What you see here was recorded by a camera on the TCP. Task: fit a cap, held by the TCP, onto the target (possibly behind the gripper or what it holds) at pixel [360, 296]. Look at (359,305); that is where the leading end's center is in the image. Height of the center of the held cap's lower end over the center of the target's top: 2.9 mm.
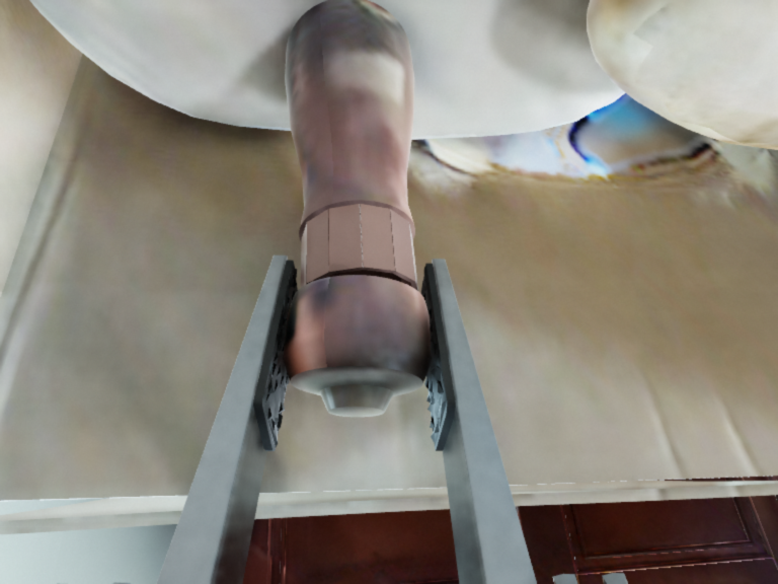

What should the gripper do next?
Tilt the cap's tail end 4 degrees right, pivoting on its leading end. Then slide it straight on.

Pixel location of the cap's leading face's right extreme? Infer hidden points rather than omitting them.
(426,306)

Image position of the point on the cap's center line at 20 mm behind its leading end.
(357,372)

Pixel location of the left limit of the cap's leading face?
(292,304)

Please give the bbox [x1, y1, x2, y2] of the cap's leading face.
[291, 274, 425, 329]

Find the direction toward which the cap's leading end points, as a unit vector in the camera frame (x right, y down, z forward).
[0.00, -0.90, 0.43]

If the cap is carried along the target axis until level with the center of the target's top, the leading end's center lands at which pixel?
(359,296)

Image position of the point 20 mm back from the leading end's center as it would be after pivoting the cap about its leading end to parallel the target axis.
(362,372)
